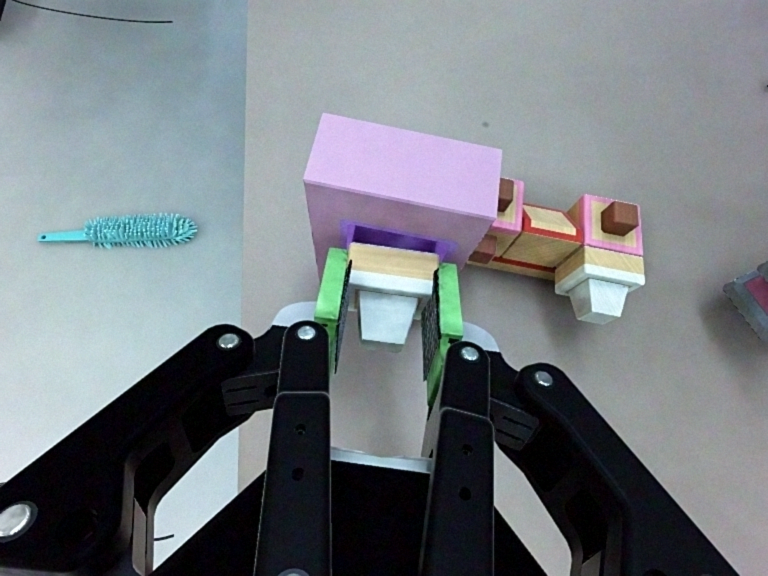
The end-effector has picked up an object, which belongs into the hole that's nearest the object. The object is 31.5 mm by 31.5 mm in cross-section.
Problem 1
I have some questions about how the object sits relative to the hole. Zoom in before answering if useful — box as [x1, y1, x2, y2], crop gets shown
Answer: [290, 170, 490, 370]
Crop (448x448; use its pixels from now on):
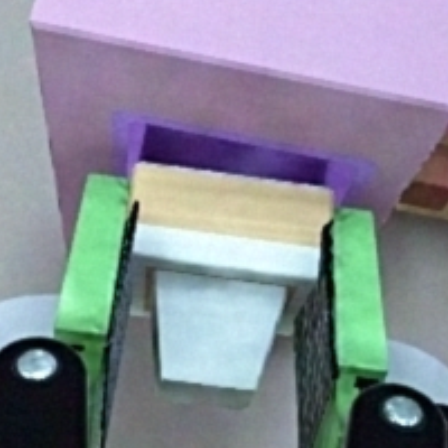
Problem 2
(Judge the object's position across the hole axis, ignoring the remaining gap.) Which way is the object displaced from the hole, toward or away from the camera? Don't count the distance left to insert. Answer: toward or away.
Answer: toward
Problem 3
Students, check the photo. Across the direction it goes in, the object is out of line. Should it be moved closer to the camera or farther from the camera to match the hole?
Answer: Farther
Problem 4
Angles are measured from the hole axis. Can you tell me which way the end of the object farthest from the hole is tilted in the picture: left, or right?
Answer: Right
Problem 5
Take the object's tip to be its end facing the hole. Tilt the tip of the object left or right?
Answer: Right
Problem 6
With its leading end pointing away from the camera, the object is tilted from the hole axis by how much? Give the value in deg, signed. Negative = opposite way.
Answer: -0.7
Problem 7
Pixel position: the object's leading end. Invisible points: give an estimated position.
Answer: (225, 212)
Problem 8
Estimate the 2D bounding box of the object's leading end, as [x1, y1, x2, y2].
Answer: [133, 157, 336, 256]
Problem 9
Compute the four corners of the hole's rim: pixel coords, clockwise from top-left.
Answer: (128, 119), (360, 166), (313, 252), (126, 215)
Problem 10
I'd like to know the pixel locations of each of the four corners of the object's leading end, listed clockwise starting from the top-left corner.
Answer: (134, 157), (336, 185), (300, 256), (133, 234)
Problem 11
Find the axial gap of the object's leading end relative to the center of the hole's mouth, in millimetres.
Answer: 5.3
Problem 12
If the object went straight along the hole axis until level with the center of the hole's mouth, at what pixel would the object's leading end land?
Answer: (230, 184)
